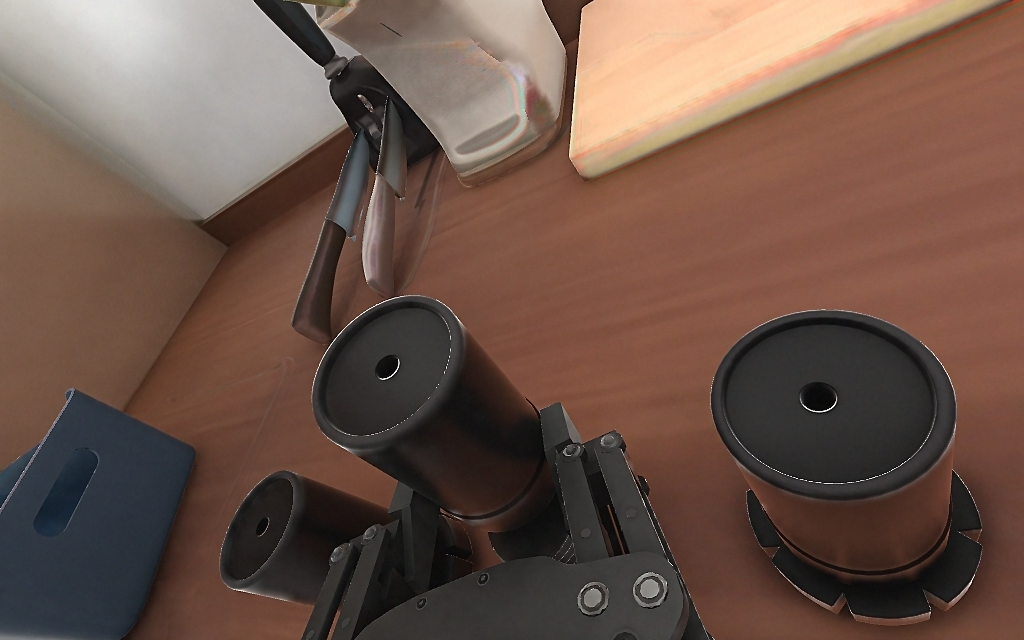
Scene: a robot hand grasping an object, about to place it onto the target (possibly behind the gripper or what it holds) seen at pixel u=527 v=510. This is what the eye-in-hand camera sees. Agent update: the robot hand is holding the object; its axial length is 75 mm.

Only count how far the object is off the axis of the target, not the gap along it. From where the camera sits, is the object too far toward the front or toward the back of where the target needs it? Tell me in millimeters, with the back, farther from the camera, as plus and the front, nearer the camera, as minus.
+10 mm
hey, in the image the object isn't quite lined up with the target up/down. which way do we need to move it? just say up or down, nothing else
down
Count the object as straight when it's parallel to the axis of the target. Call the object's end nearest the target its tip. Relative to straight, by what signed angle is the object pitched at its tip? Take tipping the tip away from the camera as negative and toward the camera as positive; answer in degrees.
-12°
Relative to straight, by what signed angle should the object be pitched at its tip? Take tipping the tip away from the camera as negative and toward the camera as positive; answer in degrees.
+12°
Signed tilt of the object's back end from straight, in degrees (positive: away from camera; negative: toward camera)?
-12°
